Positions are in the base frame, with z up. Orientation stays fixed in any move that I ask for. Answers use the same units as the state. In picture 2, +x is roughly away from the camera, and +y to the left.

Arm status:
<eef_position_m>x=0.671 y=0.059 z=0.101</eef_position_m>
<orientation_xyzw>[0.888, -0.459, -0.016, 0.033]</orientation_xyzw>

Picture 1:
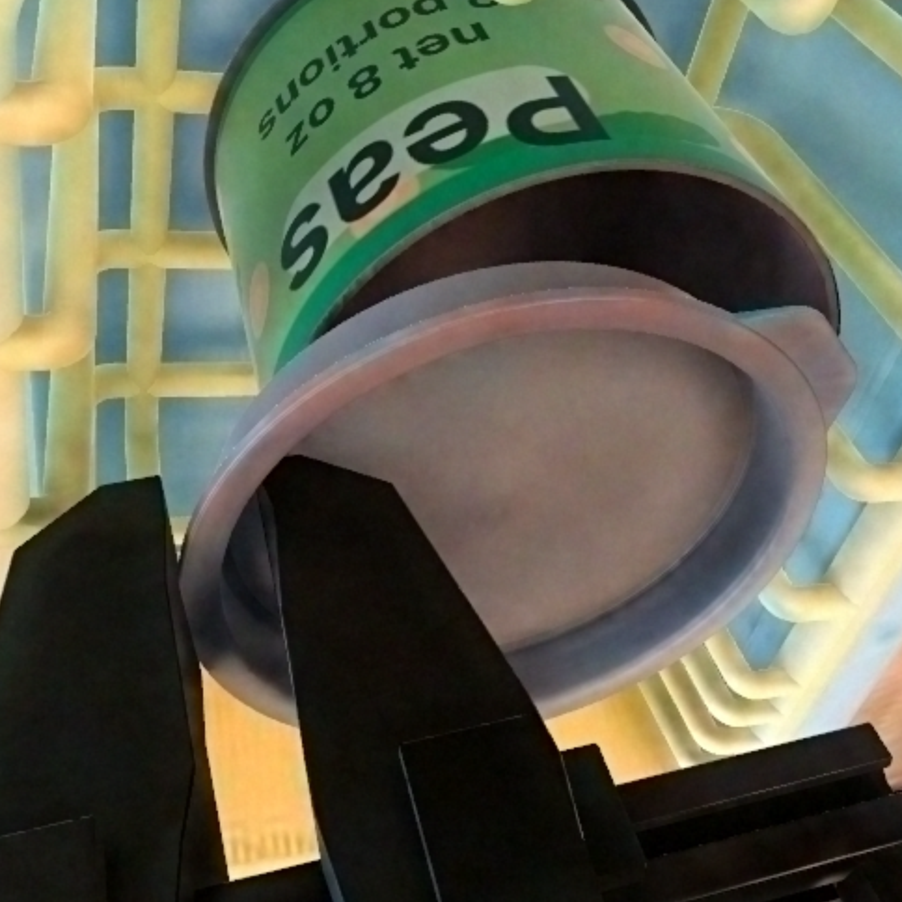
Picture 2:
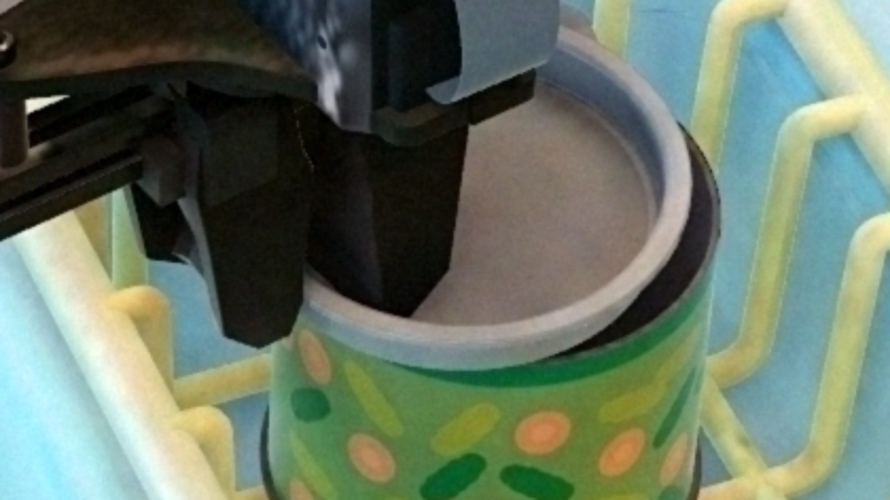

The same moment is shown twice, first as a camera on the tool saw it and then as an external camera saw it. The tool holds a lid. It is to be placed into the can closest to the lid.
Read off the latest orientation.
[0.888, -0.459, -0.016, 0.033]
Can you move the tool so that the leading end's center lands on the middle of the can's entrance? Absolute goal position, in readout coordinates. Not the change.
x=0.679 y=0.052 z=0.096
